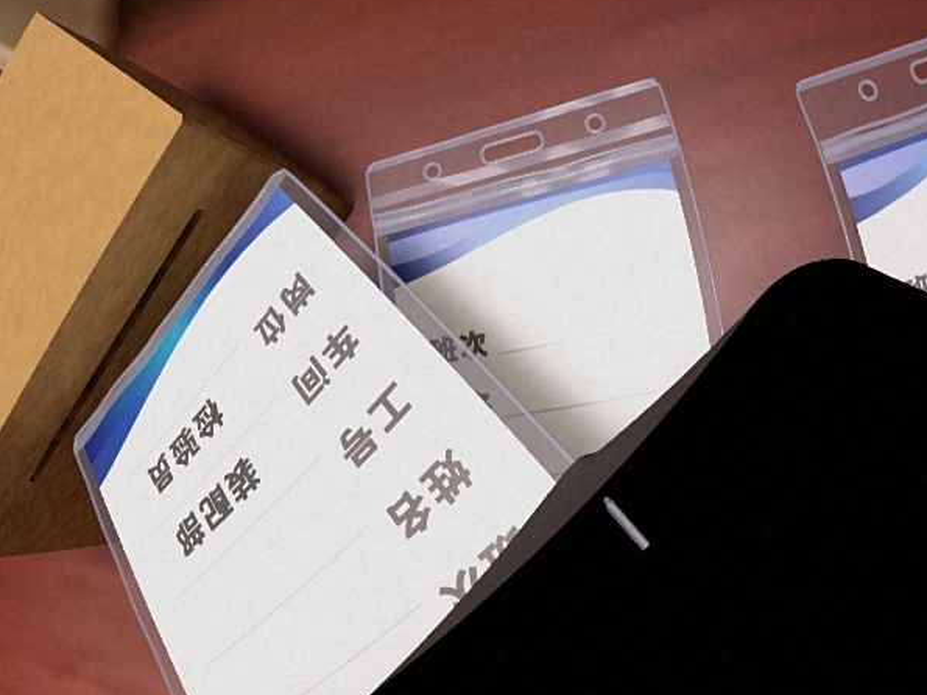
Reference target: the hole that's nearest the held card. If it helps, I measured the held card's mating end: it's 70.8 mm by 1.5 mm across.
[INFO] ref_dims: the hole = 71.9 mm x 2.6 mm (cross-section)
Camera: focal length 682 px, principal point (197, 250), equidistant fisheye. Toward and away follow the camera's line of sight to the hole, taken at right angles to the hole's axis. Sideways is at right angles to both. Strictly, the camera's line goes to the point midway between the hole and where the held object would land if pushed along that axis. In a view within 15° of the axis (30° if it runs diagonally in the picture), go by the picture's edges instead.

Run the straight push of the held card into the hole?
No. Tilt the held card's tail end 9 degrees to the right and 9 degrees further from the camera, pivoting on its leading end. Shift the held card 14.1 mm to the left and 8.5 mm further from the camera. Then push it straight in.

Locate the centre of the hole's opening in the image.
(106, 360)

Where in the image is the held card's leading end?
(166, 317)

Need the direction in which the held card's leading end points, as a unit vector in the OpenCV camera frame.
[-0.39, -0.54, 0.74]

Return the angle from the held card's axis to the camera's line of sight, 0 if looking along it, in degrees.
45 degrees

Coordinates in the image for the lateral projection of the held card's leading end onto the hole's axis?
(125, 384)

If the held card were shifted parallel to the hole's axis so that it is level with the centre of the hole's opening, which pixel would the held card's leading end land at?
(144, 293)
